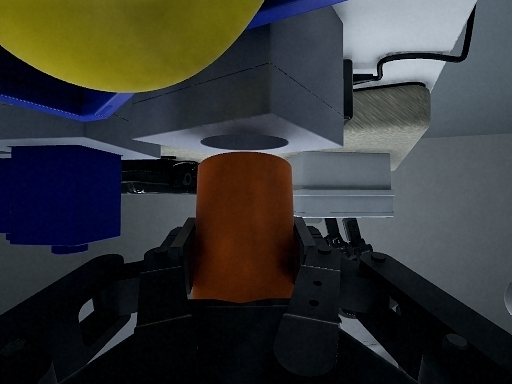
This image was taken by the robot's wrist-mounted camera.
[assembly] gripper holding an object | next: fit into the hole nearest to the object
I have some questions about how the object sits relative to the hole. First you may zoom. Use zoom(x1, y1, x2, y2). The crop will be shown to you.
zoom(120, 20, 410, 310)
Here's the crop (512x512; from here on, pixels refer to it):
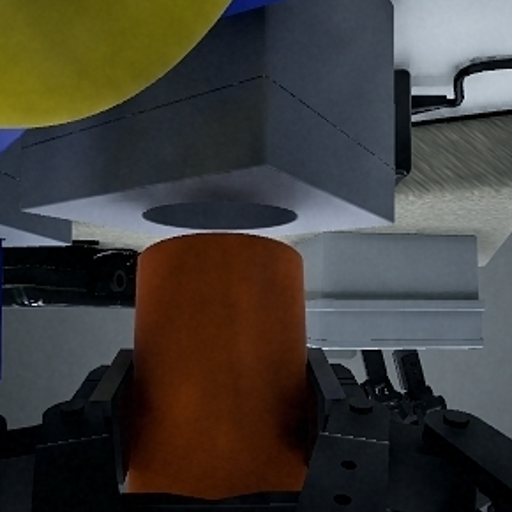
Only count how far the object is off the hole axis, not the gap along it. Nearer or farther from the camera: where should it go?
farther
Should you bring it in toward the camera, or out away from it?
Out away from it
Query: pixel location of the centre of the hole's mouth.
(220, 218)
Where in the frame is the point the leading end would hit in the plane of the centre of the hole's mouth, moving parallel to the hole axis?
(220, 203)
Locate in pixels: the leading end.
(220, 263)
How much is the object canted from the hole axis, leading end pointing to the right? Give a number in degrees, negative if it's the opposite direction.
0
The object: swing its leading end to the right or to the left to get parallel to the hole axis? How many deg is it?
0°
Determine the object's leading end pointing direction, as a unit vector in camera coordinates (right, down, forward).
[-0.01, -0.97, 0.26]
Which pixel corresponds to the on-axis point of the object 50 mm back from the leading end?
(220, 438)
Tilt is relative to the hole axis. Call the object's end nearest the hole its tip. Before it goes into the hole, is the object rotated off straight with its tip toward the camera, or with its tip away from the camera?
It's rotated with its tip away from the camera.
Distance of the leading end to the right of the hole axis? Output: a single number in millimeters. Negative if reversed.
0
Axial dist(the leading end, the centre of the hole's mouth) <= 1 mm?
No
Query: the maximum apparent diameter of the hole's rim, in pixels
156 px
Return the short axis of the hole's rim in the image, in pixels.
29 px
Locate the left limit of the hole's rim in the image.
(142, 217)
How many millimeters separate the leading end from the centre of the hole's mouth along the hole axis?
18 mm
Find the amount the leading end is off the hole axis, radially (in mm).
23 mm
